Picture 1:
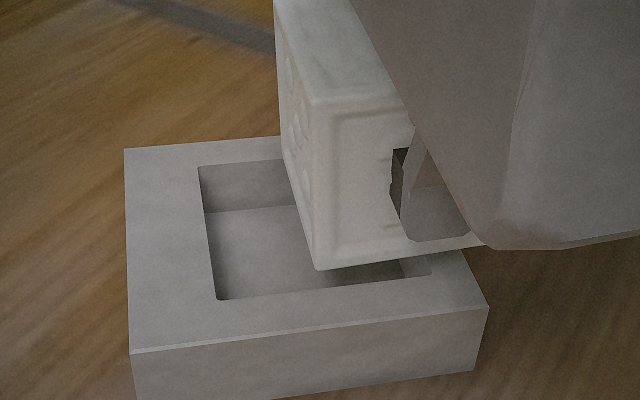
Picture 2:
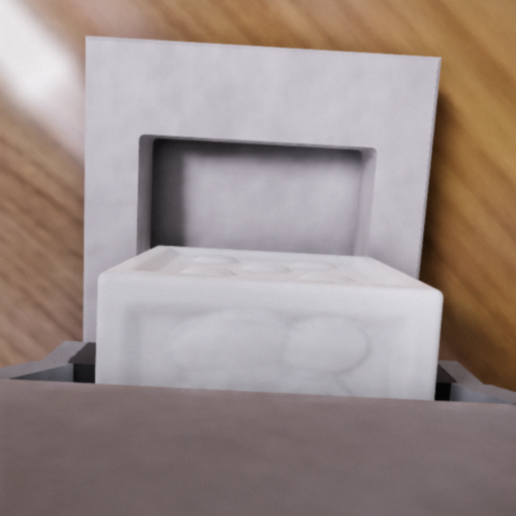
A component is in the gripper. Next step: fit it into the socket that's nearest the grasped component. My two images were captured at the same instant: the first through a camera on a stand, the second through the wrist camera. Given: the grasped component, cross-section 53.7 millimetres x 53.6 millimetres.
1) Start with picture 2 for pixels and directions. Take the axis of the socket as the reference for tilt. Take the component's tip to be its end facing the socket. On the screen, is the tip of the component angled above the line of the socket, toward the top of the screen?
No
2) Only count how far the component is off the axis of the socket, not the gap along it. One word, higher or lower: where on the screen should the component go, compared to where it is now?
higher
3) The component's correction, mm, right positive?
-1.6 mm
